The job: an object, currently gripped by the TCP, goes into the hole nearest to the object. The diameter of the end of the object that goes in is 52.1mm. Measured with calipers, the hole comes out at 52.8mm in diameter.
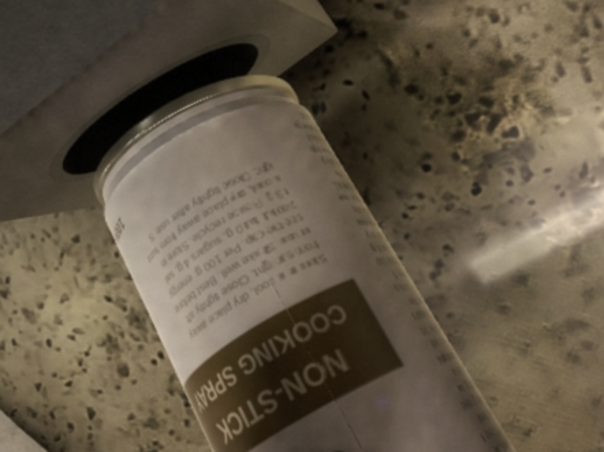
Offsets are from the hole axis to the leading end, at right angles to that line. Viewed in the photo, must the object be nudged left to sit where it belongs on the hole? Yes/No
Yes
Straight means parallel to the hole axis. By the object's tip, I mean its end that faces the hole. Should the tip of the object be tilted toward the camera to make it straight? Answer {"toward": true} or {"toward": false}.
{"toward": true}
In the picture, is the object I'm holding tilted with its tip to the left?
No
